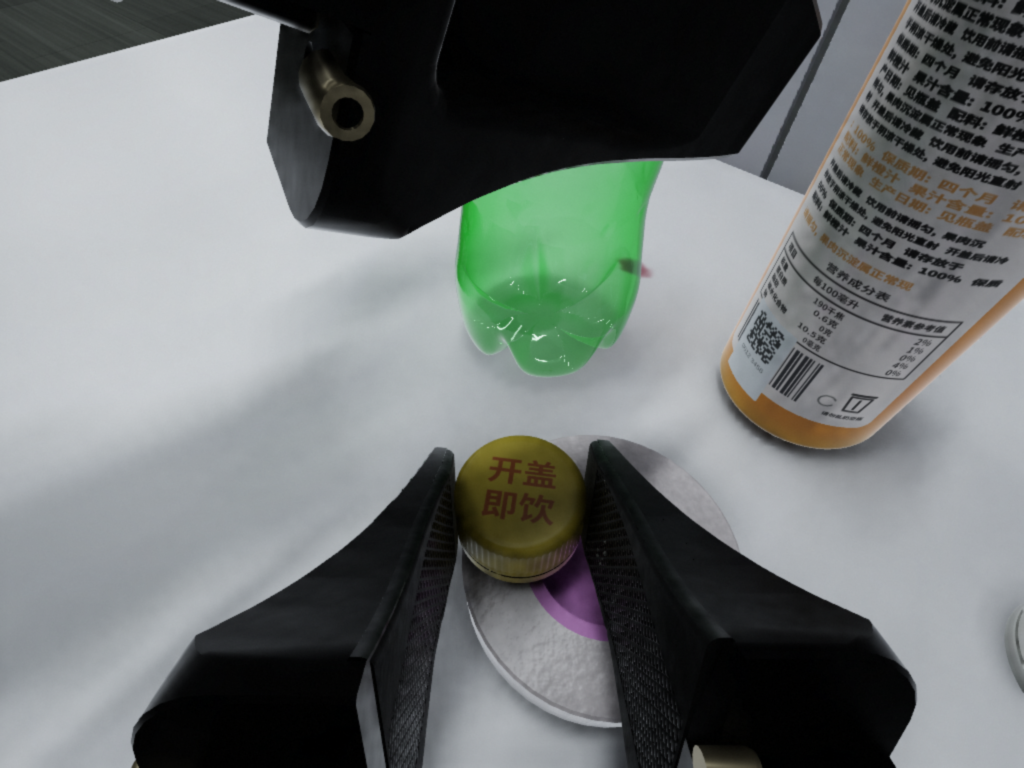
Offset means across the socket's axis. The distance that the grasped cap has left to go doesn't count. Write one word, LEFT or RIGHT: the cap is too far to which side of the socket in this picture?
LEFT
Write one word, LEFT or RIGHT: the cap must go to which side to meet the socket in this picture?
RIGHT
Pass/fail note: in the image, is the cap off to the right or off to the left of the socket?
Off to the left
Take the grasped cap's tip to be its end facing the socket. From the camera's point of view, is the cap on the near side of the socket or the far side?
The far side.
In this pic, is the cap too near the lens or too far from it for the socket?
Too far
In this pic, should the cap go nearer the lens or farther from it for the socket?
Nearer
